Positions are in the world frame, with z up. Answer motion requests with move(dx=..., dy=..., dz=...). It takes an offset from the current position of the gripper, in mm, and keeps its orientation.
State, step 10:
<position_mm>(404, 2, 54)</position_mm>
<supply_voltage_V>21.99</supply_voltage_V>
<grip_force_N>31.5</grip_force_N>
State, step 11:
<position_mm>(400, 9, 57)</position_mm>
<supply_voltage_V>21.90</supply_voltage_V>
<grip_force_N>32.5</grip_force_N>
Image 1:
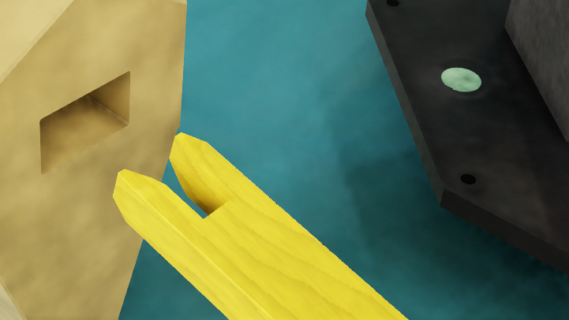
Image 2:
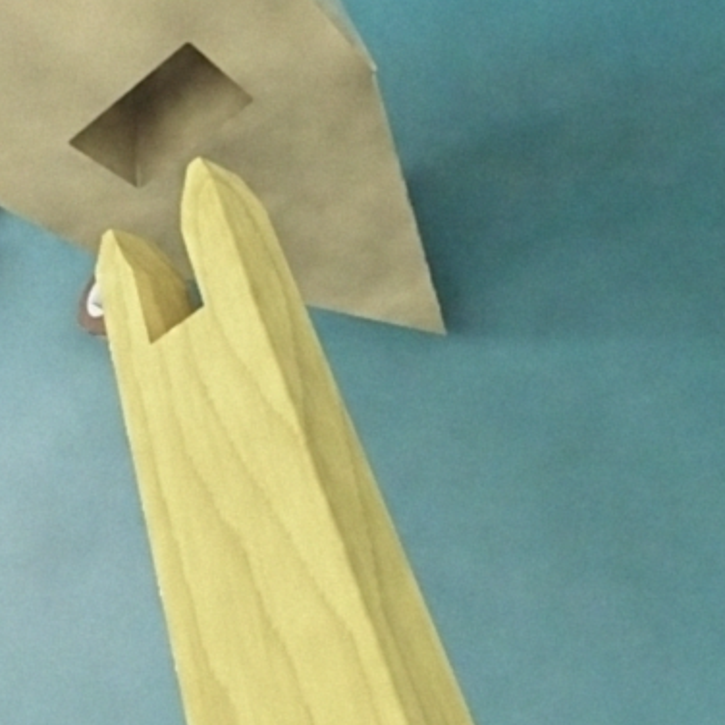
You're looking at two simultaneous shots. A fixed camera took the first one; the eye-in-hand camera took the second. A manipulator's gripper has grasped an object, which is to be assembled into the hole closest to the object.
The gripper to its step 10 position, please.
move(dx=4, dy=-7, dz=-3)
